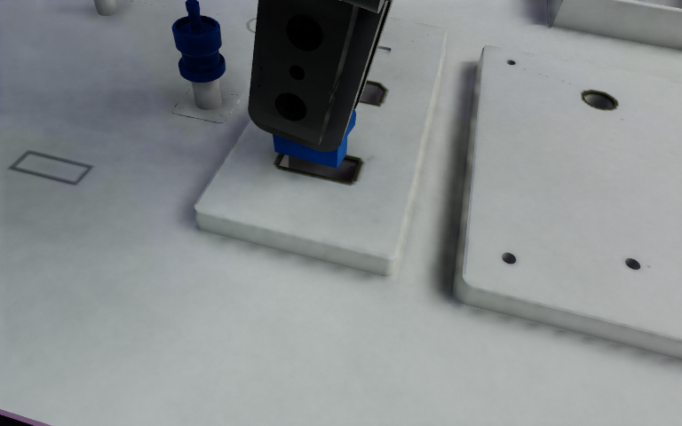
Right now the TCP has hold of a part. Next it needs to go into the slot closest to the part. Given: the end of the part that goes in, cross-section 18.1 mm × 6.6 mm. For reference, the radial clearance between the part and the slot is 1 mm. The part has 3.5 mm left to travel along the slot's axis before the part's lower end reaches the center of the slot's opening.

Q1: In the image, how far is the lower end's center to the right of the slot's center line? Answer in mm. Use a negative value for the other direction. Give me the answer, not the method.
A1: -2.2
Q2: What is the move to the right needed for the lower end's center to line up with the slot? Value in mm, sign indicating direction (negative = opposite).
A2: +2.2
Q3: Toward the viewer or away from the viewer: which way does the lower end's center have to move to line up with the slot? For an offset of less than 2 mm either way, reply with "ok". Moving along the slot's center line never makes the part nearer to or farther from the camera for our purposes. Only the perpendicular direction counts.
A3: ok
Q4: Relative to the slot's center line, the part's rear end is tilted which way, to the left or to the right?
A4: left
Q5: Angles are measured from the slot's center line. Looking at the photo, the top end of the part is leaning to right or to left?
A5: left
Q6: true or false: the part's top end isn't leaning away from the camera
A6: false
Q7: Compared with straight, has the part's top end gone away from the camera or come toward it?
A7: Away
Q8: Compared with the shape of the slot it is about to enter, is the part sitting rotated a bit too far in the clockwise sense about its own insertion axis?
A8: Yes
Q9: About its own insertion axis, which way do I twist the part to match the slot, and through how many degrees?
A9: Counterclockwise, through 7 degrees.
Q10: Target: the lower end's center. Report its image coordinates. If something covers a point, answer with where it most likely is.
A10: (310, 152)
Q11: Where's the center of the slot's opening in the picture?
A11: (318, 162)
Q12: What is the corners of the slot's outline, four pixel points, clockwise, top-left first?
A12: (287, 144), (358, 160), (351, 181), (277, 164)
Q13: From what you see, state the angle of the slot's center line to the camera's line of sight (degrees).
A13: 48°
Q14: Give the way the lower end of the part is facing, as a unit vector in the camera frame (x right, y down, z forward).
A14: [-0.02, 0.69, 0.72]
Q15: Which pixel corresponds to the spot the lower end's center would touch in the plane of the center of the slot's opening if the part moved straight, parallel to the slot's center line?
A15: (310, 162)
